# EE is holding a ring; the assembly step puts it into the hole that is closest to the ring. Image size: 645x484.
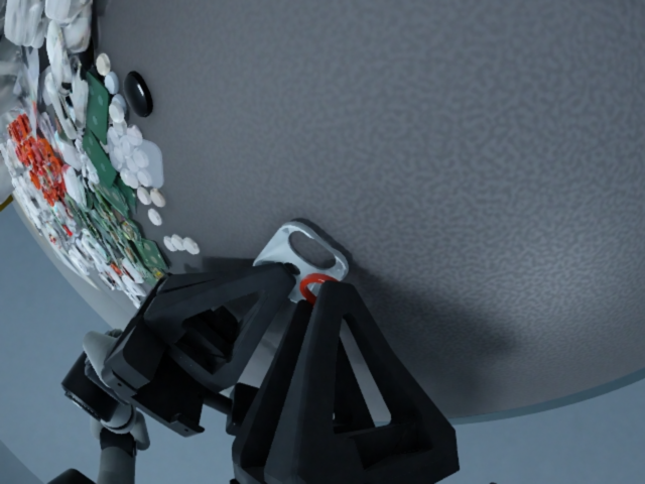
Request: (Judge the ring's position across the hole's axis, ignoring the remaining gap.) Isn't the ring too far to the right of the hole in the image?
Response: Yes
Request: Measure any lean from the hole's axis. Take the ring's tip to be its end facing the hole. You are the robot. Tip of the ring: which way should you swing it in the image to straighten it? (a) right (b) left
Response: a
